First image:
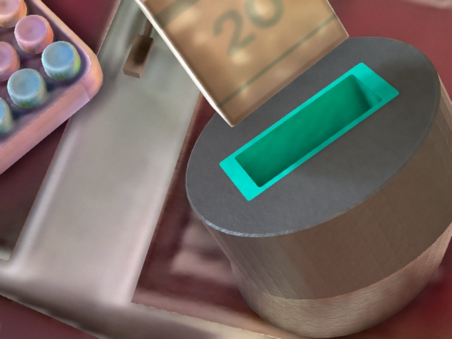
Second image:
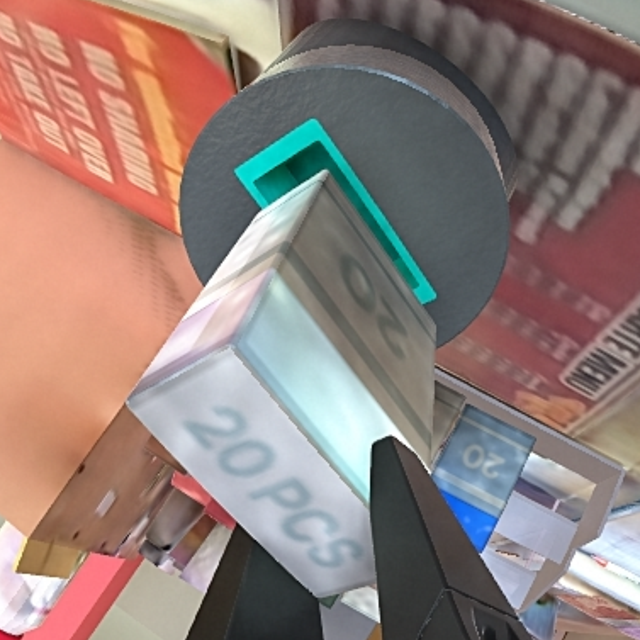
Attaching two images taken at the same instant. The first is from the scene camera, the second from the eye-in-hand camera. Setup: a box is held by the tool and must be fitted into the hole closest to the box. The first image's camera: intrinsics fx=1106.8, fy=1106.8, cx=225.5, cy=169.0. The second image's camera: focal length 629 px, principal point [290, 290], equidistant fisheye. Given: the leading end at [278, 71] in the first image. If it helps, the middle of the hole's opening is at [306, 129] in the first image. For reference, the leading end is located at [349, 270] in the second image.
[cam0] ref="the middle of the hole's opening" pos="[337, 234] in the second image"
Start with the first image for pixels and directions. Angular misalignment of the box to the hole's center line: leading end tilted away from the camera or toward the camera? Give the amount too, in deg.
3° toward
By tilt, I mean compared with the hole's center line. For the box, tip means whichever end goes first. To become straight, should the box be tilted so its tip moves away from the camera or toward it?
It should be tilted so its tip moves away from the camera.
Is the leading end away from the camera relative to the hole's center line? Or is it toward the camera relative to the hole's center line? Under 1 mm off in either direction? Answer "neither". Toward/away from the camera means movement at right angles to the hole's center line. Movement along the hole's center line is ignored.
away
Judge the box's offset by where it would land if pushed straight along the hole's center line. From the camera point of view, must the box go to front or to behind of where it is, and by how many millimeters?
To front, 7.0 mm
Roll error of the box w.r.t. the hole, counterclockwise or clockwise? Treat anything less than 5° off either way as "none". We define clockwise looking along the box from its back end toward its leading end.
none
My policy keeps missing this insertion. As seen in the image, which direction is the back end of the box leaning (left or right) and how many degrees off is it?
Left, 3 degrees
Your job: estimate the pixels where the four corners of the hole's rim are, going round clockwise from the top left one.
[233, 157], [351, 73], [383, 99], [259, 188]
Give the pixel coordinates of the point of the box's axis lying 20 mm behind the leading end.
[252, 31]
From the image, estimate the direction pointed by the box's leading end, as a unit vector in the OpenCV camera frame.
[0.51, 0.68, 0.53]
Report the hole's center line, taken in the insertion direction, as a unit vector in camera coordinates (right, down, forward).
[0.46, 0.68, 0.57]
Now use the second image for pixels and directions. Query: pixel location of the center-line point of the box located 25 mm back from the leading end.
[336, 315]
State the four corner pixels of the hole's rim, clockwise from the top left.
[251, 181], [318, 139], [420, 286], [353, 318]
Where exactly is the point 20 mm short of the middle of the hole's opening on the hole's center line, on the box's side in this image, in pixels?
[326, 264]
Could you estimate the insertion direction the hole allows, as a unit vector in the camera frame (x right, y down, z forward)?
[0.23, -0.51, 0.83]
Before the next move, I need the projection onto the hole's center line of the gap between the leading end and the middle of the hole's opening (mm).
24.4
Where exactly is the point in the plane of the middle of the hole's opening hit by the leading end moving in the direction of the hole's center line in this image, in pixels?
[360, 232]
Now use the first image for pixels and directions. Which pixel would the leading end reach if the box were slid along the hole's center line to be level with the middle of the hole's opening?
[306, 117]
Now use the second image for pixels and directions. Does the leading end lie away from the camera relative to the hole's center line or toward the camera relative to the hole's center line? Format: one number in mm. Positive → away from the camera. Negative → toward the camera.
-3.2
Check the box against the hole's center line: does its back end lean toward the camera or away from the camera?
toward
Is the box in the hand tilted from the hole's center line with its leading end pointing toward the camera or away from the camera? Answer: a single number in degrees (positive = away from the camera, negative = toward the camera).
4
